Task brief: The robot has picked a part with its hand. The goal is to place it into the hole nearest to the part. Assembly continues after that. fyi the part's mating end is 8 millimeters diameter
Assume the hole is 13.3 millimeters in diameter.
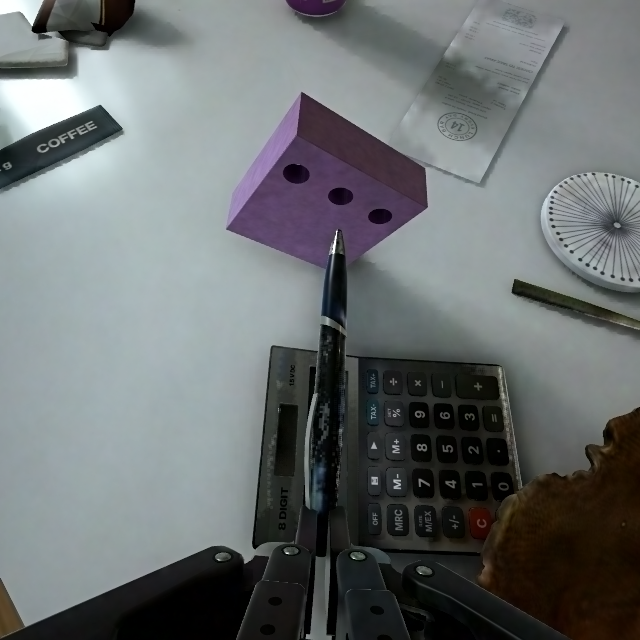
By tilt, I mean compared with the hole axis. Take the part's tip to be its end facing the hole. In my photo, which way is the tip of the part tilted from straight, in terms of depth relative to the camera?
Toward the camera
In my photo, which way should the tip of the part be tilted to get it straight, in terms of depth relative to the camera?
Away from the camera
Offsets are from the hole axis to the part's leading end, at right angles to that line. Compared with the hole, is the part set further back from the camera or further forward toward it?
Further forward
